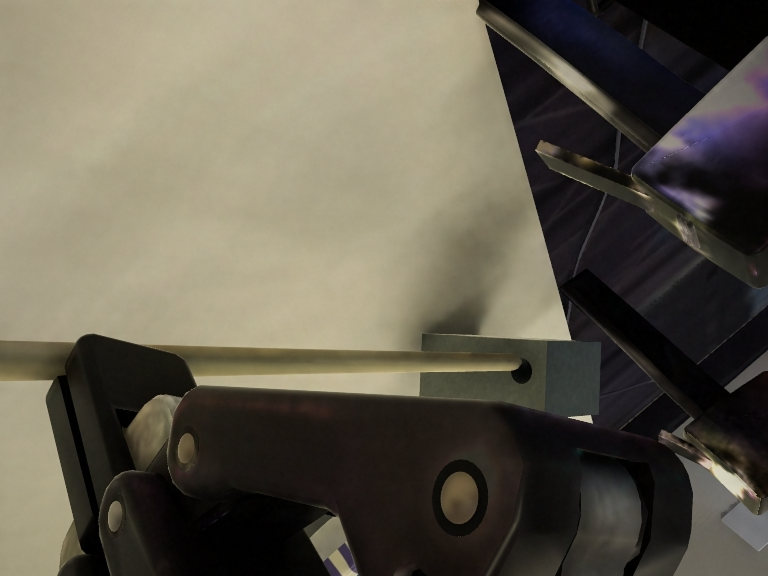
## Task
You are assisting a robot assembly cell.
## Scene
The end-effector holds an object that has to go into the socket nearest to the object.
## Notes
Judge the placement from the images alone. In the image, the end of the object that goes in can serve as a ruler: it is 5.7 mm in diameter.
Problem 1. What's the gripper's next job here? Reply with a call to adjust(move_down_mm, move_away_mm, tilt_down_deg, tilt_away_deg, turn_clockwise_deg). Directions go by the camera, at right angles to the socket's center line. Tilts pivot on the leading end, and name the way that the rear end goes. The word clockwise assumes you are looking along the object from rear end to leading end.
adjust(3.0, -0.3, 0, 8, 0)

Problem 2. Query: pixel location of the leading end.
(519,362)

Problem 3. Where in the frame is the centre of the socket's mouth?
(521,371)

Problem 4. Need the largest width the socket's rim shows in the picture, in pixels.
26

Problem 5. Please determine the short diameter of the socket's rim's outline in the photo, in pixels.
21

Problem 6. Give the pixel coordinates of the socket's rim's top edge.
(521,358)

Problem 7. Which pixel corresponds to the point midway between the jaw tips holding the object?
(110,371)

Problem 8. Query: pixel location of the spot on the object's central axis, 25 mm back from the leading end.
(481,361)

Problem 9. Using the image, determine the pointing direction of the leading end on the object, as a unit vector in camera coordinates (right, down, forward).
[0.59, 0.07, 0.80]

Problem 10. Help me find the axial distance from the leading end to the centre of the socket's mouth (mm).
0.7

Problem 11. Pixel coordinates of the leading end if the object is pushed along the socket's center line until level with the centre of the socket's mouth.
(520,362)
